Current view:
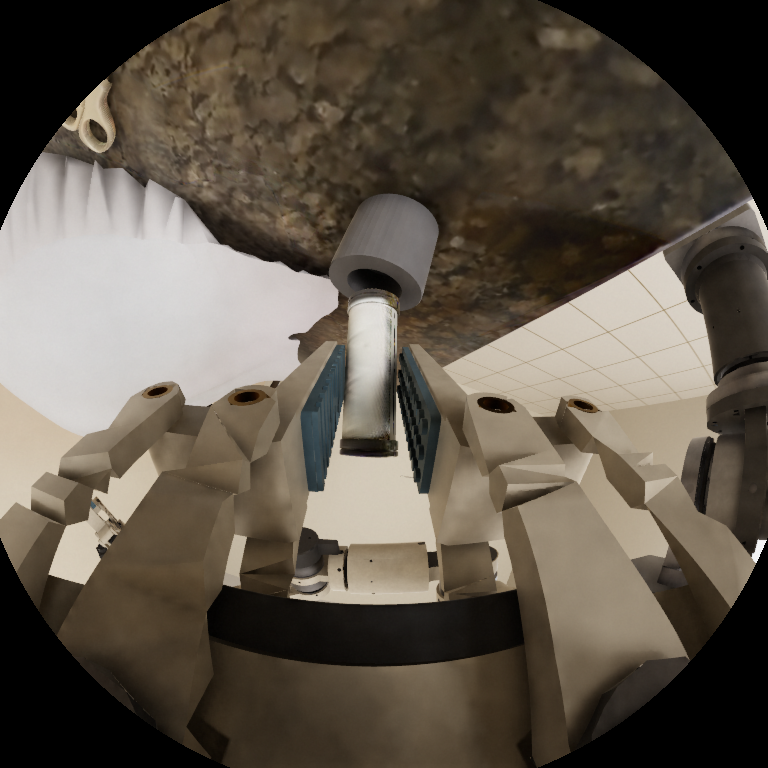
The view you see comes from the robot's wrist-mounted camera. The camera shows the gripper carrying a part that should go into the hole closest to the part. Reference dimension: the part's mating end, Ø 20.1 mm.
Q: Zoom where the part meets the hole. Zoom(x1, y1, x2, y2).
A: zoom(200, 210, 500, 510)
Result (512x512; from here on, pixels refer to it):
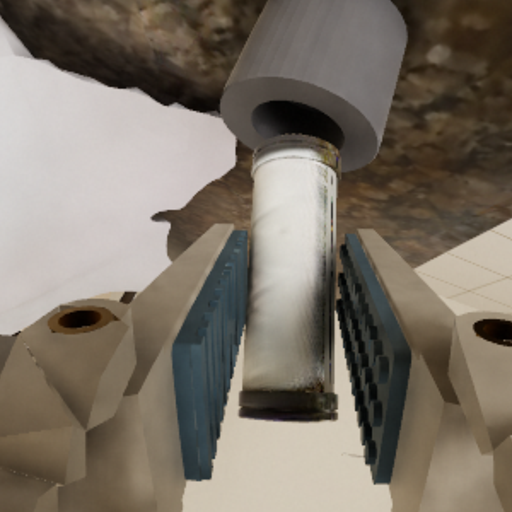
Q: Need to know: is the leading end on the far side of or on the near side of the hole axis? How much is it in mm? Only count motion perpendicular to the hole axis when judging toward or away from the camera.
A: near side, 1 mm
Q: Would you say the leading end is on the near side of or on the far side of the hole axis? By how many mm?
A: near side, 1 mm
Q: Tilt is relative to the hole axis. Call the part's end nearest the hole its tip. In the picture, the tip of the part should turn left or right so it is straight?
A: right
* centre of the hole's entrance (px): [297, 130]
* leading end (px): [297, 156]
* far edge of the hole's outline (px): [289, 152]
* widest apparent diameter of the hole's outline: 97 px
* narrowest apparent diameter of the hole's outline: 50 px
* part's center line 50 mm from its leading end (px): [289, 377]
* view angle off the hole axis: 59°
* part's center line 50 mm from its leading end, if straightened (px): [228, 367]
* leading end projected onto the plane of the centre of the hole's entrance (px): [305, 131]
